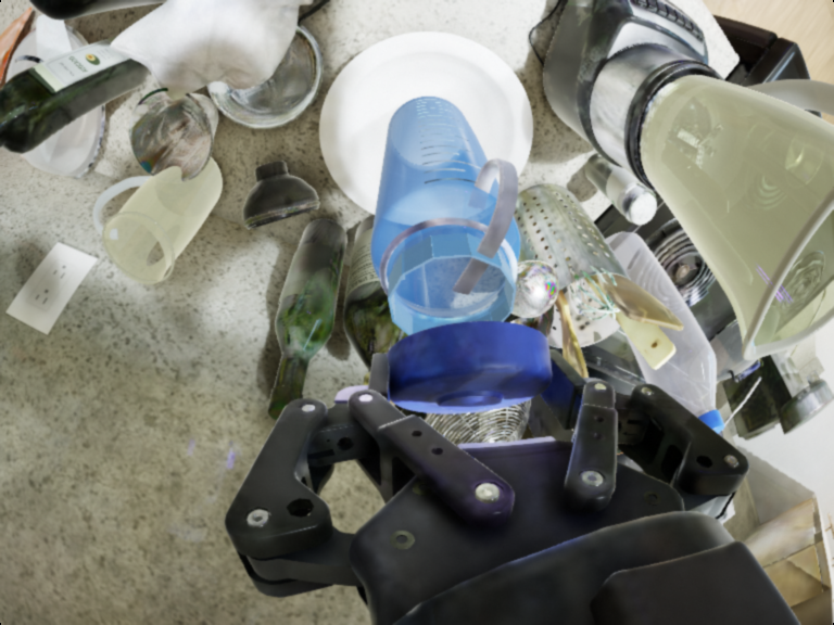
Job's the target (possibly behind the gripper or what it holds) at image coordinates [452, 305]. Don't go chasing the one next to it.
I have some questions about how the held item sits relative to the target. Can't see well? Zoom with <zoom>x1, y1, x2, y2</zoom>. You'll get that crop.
<zoom>380, 200, 620, 440</zoom>
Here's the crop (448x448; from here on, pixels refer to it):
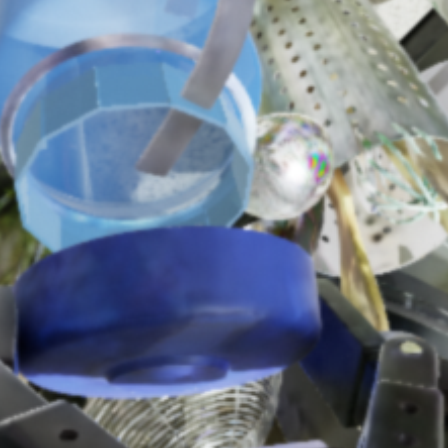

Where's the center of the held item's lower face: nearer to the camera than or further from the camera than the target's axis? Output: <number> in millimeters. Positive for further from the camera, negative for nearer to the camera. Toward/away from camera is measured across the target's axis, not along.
-1.0

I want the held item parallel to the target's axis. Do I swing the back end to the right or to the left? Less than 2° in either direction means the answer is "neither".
right

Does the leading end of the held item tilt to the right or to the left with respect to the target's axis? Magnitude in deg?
right, 3°

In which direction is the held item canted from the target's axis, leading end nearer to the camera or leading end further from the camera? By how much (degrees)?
nearer, 14°

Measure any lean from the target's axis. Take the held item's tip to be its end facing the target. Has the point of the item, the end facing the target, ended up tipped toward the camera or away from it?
Toward the camera

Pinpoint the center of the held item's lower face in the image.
(164, 288)

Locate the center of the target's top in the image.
(135, 196)

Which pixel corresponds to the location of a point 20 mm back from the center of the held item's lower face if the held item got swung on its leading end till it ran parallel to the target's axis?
(175, 359)

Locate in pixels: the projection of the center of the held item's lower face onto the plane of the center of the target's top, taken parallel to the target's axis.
(149, 192)
